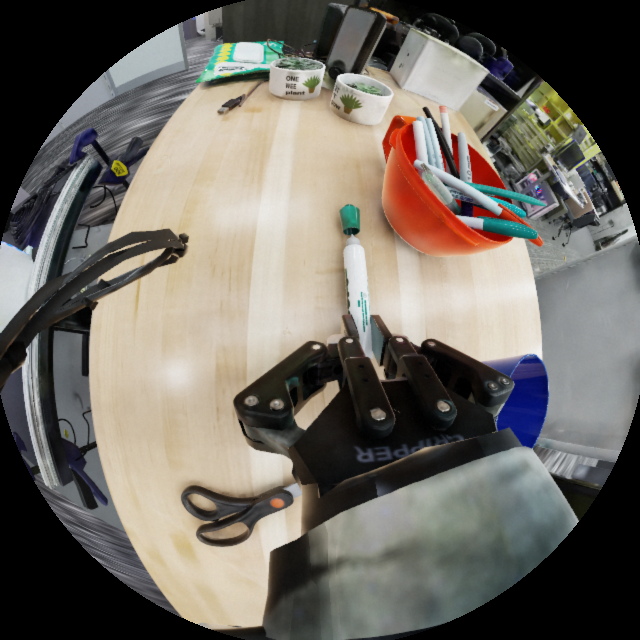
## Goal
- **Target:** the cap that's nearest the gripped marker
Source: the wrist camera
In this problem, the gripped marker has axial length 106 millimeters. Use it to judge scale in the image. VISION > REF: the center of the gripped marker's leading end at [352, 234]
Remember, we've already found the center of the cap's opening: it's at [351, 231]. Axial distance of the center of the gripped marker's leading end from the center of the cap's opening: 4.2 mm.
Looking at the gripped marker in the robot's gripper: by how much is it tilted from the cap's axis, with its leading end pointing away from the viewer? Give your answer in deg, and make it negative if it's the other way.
4.8
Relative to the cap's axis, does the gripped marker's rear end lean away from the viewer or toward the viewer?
Toward
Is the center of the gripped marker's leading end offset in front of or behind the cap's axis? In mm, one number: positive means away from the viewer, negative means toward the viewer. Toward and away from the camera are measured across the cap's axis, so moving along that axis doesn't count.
-2.1
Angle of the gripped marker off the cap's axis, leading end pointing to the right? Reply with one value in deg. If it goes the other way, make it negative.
-0.3
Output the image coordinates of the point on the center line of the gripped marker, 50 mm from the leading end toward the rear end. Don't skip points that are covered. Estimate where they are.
[357, 287]
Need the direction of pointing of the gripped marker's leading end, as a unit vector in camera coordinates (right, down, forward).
[-0.02, -0.98, 0.22]
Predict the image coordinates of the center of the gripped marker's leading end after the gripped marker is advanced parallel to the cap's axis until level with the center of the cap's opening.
[351, 230]
